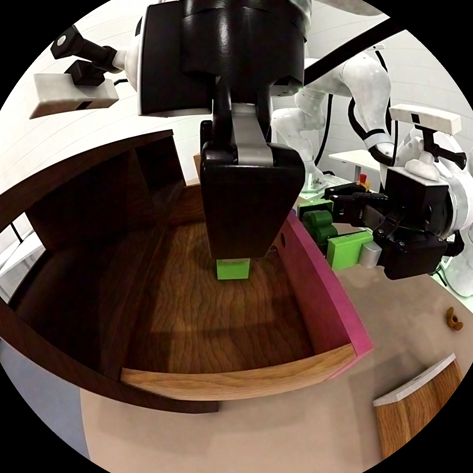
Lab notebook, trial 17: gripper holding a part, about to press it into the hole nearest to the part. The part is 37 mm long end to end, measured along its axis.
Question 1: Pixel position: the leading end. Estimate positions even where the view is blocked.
(277, 250)
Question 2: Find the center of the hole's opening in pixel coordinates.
(282, 240)
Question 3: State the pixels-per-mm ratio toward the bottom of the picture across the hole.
1.3
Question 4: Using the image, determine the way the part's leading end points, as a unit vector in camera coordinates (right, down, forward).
[0.99, -0.12, 0.05]
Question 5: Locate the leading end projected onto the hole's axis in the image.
(277, 241)
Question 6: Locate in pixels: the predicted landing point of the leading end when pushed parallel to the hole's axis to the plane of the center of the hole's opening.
(282, 249)
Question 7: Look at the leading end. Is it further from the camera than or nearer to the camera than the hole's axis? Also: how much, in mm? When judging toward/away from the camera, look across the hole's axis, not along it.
Unclear from this view: probably between 2 mm further and 16 mm further. I'd look again from closer, or from another side.
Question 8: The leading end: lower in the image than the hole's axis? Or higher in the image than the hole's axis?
lower
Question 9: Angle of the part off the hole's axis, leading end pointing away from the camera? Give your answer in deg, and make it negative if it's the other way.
3
